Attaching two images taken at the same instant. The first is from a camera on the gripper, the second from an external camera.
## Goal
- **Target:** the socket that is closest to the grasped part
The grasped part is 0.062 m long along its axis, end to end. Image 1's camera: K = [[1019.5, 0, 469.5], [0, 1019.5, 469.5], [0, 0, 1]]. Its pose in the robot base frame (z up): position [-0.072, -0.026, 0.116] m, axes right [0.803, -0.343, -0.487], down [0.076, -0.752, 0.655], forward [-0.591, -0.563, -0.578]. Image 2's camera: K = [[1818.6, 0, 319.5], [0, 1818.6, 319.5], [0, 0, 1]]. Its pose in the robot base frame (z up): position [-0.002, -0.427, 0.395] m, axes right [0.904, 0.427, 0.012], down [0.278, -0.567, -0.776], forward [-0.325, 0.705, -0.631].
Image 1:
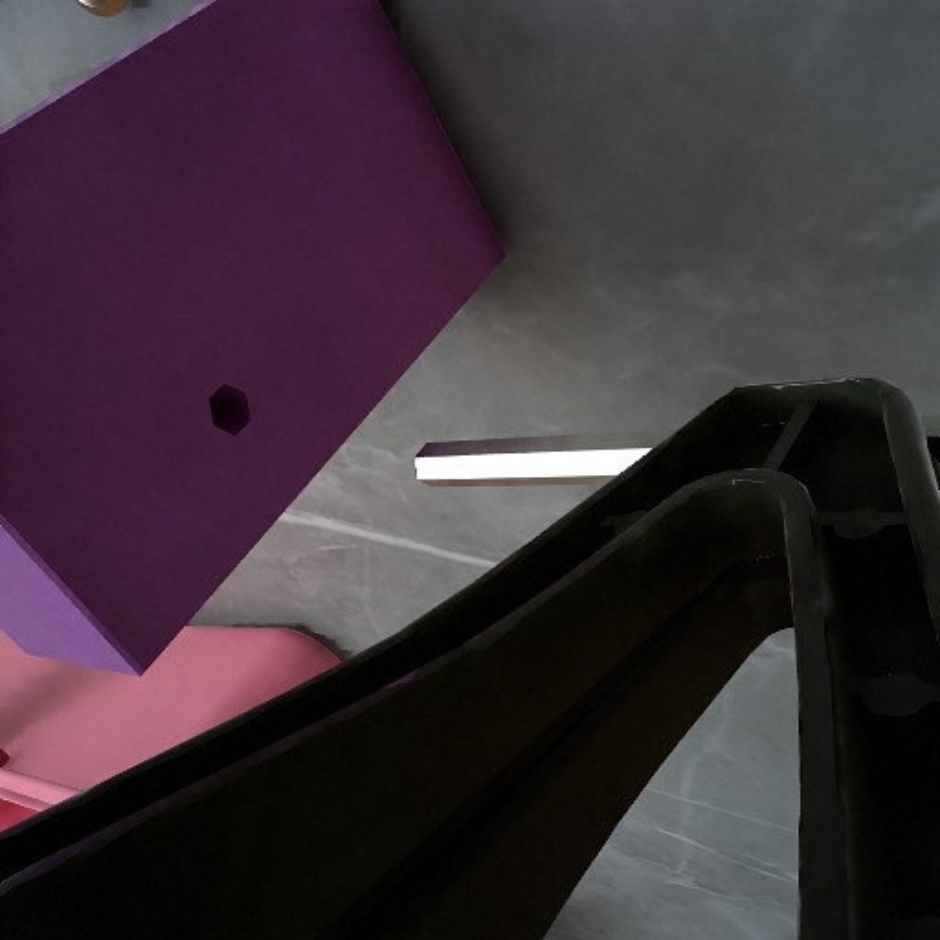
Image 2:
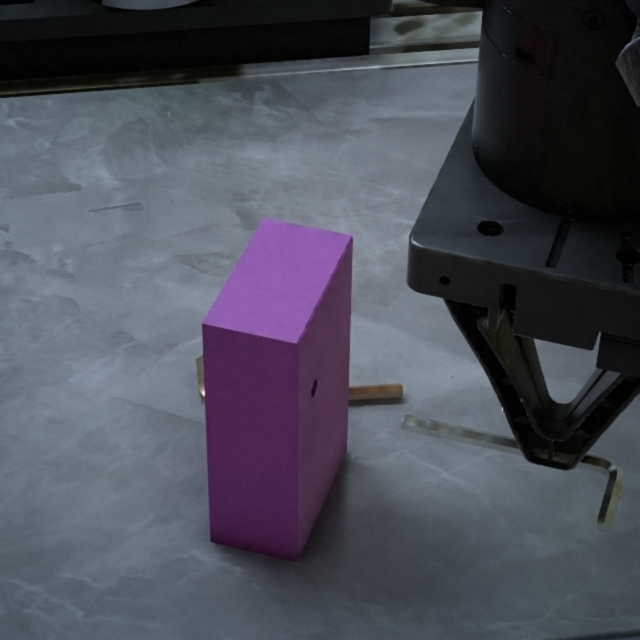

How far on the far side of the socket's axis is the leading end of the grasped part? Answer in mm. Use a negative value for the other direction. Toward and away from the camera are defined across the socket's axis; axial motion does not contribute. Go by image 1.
2.8
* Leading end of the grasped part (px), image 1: (425, 464)
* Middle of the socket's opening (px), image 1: (230, 409)
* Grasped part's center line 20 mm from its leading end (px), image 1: (591, 461)
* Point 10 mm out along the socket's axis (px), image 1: (284, 403)
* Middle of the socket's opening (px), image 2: (314, 388)
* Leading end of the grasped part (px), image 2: (402, 421)
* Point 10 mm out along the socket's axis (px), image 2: (348, 396)
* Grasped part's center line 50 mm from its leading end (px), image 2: (582, 462)
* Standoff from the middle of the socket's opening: 28.0 mm
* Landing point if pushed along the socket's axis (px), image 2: (305, 400)
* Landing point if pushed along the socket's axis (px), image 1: (255, 471)
